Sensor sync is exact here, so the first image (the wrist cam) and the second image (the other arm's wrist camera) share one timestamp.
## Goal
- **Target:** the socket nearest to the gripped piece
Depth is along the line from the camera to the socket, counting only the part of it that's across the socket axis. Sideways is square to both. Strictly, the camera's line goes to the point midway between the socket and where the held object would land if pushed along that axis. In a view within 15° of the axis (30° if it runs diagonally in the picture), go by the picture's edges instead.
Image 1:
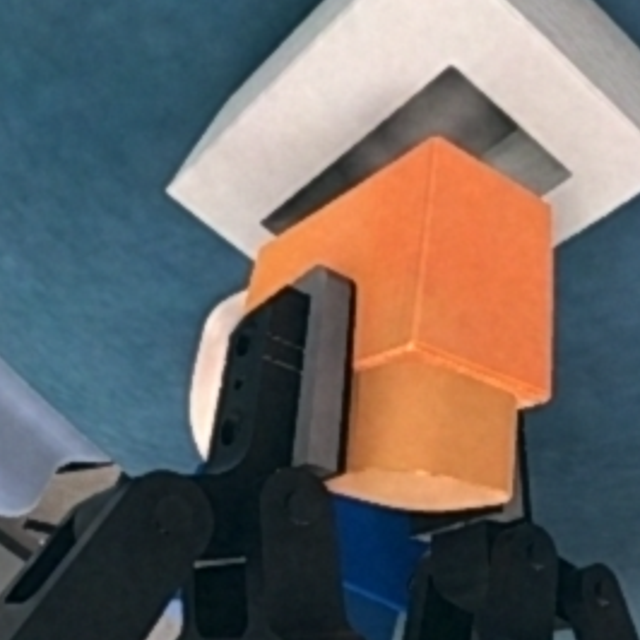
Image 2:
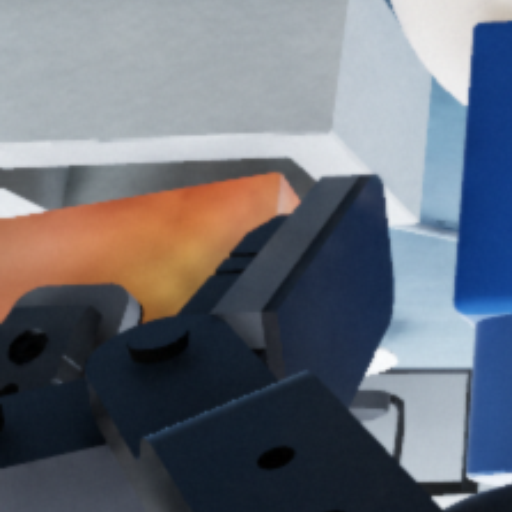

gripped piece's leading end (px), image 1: [392, 232]
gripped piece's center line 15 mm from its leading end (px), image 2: [149, 294]
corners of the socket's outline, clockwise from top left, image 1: [258, 223], [451, 63], [574, 174], [367, 305]
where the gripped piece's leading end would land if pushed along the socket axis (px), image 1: [401, 202]
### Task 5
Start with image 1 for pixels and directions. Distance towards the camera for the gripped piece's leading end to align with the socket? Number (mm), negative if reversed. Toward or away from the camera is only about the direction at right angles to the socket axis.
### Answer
0
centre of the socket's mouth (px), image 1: [403, 203]
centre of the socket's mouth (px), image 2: [166, 187]
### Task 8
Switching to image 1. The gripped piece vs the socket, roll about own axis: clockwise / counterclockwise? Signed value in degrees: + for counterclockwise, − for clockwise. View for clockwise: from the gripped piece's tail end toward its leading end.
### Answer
0
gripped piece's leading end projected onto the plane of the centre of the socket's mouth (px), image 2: [168, 188]
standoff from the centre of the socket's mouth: 10 mm
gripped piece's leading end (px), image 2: [159, 231]
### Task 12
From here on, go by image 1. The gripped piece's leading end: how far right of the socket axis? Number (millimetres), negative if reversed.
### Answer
-1
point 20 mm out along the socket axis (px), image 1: [384, 268]
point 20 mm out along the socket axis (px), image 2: [148, 278]
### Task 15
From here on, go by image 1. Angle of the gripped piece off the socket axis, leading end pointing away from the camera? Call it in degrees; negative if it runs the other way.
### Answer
-14
